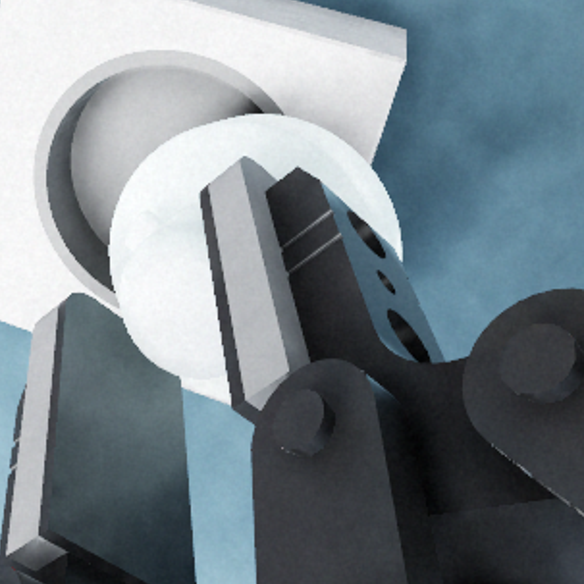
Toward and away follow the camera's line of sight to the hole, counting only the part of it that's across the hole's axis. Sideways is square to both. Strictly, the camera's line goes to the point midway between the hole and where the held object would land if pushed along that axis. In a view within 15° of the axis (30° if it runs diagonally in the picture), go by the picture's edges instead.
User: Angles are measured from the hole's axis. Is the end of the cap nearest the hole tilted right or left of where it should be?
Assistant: right
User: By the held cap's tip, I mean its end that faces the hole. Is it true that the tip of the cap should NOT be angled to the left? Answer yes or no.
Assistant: no
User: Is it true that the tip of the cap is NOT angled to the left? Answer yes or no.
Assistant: yes
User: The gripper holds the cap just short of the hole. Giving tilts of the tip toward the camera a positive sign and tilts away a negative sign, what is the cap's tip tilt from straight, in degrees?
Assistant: -3°
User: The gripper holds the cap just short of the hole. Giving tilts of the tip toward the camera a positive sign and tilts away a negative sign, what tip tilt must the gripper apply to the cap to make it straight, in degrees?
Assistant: +3°
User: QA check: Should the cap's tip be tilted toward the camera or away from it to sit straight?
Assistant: The tip should be tilted 3° toward the camera.
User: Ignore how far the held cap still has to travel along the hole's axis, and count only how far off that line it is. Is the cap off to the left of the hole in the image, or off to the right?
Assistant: It's off to the right.
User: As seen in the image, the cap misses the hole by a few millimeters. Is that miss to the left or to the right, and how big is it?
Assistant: To the right, 18.3 mm
